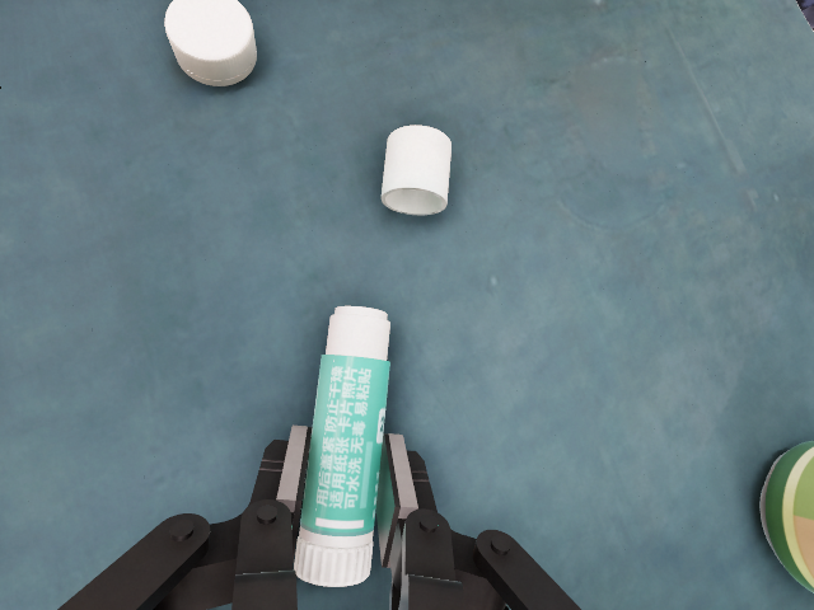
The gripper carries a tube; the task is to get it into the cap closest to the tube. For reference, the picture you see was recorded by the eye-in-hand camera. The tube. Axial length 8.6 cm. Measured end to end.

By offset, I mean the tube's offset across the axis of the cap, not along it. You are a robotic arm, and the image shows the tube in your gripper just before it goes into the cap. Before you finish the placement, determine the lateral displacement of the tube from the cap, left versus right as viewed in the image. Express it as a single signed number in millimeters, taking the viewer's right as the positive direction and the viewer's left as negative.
-15 mm

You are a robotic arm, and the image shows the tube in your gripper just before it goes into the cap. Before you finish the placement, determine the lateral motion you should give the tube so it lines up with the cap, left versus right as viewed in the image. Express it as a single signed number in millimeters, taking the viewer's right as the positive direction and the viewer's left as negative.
+15 mm
